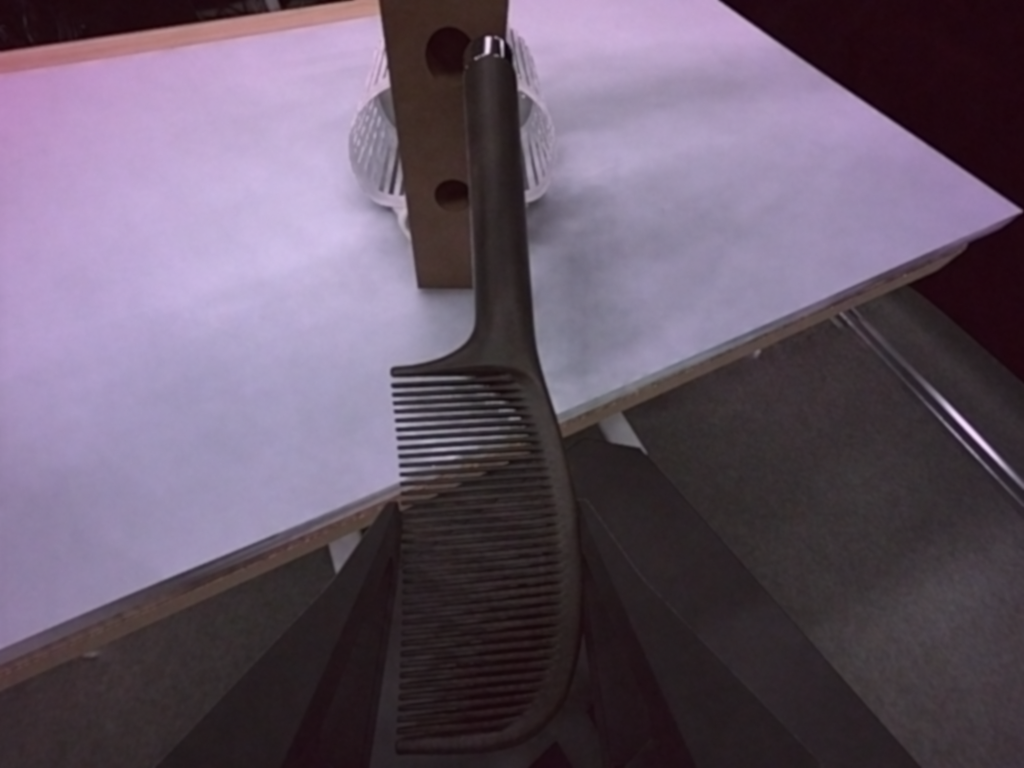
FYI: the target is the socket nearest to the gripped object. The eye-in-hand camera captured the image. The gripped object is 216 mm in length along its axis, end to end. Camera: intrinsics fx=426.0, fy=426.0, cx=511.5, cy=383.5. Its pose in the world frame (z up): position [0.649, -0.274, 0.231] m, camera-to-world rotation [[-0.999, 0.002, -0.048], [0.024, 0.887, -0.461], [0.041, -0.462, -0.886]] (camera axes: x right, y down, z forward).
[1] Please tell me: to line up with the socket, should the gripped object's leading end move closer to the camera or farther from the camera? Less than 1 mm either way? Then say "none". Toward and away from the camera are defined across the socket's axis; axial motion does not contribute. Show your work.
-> Leading end at [488, 58], socket at [451, 58]
Gap along the axis ≈ 20.3 mm
Pushed straight in, it lands at [486, 29]
Its miss has a component of 28.4 px closer to the camera
Scale that way ≈ 3.05 px/mm
Offset = 28.4 / 3.05 = 9.3 mm
Answer: Farther
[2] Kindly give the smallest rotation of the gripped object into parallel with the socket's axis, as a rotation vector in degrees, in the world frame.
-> [16, 1, 0]
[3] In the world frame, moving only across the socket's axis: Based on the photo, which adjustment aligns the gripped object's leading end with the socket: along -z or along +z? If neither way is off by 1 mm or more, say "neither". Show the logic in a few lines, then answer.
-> Move right ≈ -13.9 mm, along [-1.00, -0.05, 0.01]
Move farther from the camera ≈ 9.3 mm, along [-0.01, 0.00, -1.00]
z: -13.9 × 0.01 + 9.3 × -1.0 = -9.4 mm
Answer: -z
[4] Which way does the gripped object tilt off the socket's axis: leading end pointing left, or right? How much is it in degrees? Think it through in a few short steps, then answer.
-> Leading end at [488, 58]
50 mm back along its center line: [497, 184]
If it were straight, that would be at [496, 148]
The difference has a component of 0.6 px right
At about 3.17 px/mm, that's 0.6 / 3.17 = 0.2 mm
Its tail end leans asin(0.2 / 50) = 0° that way
Answer: 0°
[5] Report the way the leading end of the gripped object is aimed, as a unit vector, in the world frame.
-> [0.05, -0.96, 0.28]
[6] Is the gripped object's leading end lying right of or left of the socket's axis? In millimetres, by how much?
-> Right, 13.9 mm
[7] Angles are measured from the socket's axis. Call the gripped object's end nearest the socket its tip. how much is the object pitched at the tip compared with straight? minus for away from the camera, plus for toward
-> +16°
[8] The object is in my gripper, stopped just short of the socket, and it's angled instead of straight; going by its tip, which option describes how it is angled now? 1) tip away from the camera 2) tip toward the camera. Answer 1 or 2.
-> 2
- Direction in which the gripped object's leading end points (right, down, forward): [-0.06, -0.98, 0.19]
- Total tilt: 16°
